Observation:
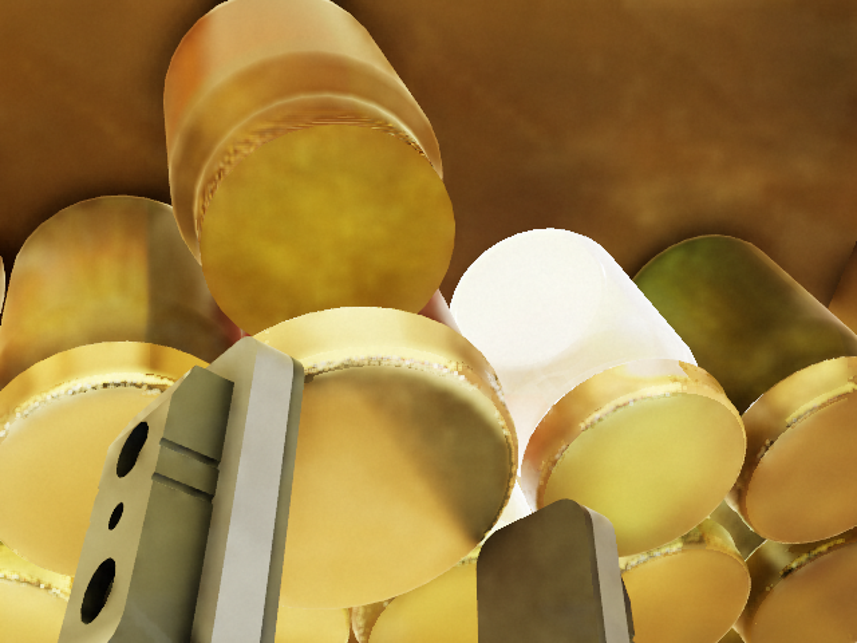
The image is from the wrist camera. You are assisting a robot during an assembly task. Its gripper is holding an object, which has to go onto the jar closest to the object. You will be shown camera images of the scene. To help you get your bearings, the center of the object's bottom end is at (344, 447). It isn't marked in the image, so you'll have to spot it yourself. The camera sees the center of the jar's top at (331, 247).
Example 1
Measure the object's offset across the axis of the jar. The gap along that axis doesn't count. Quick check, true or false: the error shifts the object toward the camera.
False

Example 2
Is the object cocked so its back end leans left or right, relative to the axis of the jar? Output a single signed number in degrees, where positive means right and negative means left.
-1.0

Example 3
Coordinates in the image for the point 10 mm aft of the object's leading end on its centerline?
(355, 492)

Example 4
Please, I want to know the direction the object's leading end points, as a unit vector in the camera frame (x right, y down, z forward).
[-0.24, -0.54, 0.81]

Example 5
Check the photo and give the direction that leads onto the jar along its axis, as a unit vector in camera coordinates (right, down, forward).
[-0.25, -0.53, 0.81]

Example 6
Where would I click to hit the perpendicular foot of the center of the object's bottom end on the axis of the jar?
(367, 347)

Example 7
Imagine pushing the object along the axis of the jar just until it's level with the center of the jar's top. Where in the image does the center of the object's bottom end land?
(313, 337)
